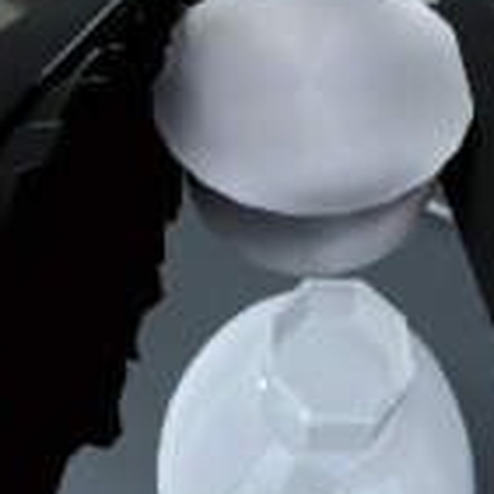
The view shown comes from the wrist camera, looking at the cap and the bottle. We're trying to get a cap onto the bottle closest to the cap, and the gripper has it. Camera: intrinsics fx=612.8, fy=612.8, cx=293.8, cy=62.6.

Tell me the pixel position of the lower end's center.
[310, 156]
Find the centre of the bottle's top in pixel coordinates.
[338, 344]
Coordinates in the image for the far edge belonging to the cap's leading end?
[327, 65]
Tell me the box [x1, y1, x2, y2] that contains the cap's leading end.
[185, 65, 435, 275]
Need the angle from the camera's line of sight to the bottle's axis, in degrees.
25
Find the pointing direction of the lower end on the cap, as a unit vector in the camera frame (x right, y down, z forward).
[0.01, 0.67, 0.74]
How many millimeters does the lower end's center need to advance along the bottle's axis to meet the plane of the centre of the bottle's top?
44.5 mm
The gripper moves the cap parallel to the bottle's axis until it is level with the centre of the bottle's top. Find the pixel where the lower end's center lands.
[293, 322]
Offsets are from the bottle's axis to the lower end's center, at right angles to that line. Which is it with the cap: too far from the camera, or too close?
Too far from the camera, 2.3 mm.
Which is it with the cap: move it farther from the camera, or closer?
Move it closer to the camera, 2.3 mm.
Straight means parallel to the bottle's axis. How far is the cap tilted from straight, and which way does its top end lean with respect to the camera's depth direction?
7 degrees, top end toward the camera
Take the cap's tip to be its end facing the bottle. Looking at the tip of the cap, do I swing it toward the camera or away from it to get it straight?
Toward
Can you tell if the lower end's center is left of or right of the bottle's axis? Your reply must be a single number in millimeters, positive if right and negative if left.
-8.3
